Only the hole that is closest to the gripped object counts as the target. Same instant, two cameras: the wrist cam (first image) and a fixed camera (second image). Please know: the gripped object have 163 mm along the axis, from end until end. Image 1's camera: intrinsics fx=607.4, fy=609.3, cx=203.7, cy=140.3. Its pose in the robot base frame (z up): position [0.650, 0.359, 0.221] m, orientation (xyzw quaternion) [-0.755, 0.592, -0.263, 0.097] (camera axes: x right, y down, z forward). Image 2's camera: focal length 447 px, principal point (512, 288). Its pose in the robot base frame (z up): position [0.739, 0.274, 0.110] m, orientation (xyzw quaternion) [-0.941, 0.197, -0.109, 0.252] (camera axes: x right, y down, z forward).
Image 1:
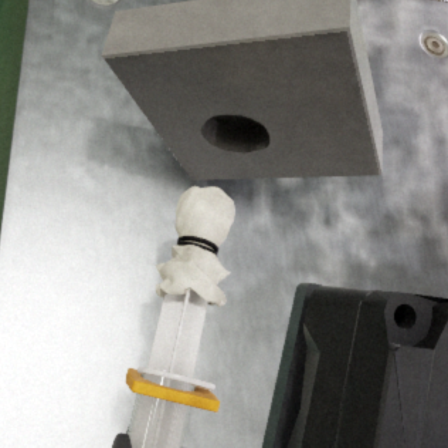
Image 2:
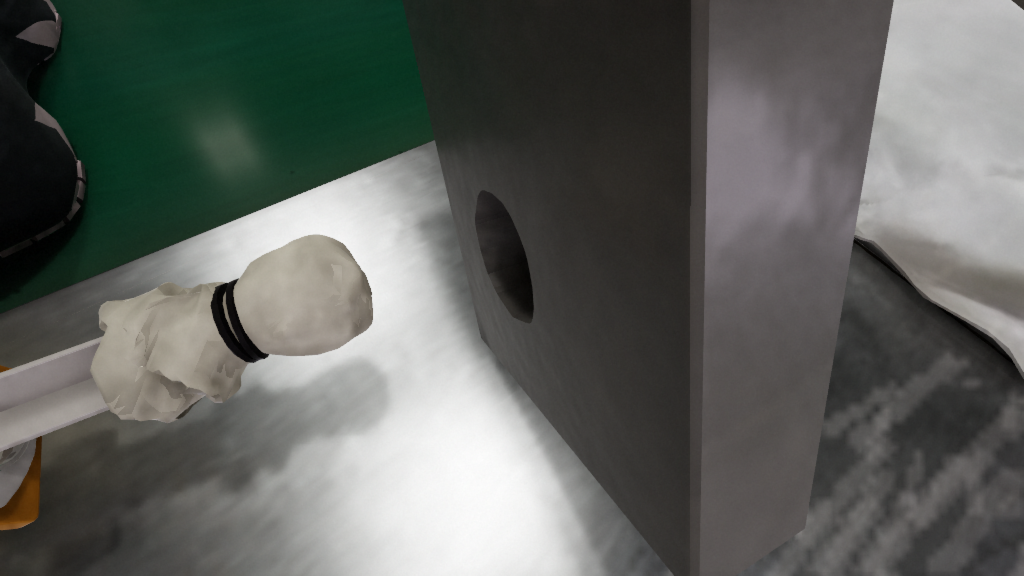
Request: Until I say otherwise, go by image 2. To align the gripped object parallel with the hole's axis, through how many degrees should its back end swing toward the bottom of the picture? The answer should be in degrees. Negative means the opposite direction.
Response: -3

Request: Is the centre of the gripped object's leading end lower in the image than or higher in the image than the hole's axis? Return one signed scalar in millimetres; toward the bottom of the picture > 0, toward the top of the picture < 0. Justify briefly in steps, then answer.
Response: Leading end at (366, 279), hole at (502, 259)
Gap along the axis ≈ 23.4 mm
Pushed straight in, it lands at (490, 240)
Its miss has a component of 21.4 px toward the top of the picture
Scale that way ≈ 5.43 px/mm
Offset = 21.4 / 5.43 = 3.9 mm
Answer: -3.9

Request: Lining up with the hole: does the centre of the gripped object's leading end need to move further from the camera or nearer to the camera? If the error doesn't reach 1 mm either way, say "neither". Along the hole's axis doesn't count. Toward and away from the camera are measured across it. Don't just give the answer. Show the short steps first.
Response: Image 2: leading end at (366, 279), hole at (502, 259)
Image 1: leading end at (211, 190), hole at (235, 134)
Let g be the gap along the axis, d the offset away from image 2's camera, and s the offset downward in image 2
s ≈ -3.9 mm
In image 2 it looks 23.3 mm out along the axis: 0.95 g + 0.3 d + 0.01 s = 23.3
In image 1 it looks -5.1 mm across the axis (right is positive): -0.73 d + 0.68 s = -5.1
Solving: g = 23.5 mm, d = 3.4 mm
Answer: Nearer

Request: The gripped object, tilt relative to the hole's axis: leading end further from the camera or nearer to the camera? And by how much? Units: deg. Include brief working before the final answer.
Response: Leading end at (366, 279)
50 mm back along its center line: (44, 398)
If it were straight, that would be at (4, 390)
The difference has a component of 30.2 px further from the camera
At about 5.16 px/mm, that's 30.2 / 5.16 = 5.9 mm
Its back end leans asin(5.9 / 50) = 7° that way, so its leading end points nearer to the camera
Answer: Nearer, 7°
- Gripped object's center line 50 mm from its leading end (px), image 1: (177, 343)
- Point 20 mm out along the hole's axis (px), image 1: (227, 184)
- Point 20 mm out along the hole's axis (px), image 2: (394, 294)
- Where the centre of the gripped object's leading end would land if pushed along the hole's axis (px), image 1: (221, 131)

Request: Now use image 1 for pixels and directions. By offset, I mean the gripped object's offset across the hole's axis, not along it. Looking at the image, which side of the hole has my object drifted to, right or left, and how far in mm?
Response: Left, 5.1 mm

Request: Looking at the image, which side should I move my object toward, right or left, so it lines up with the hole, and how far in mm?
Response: Right, 5.1 mm
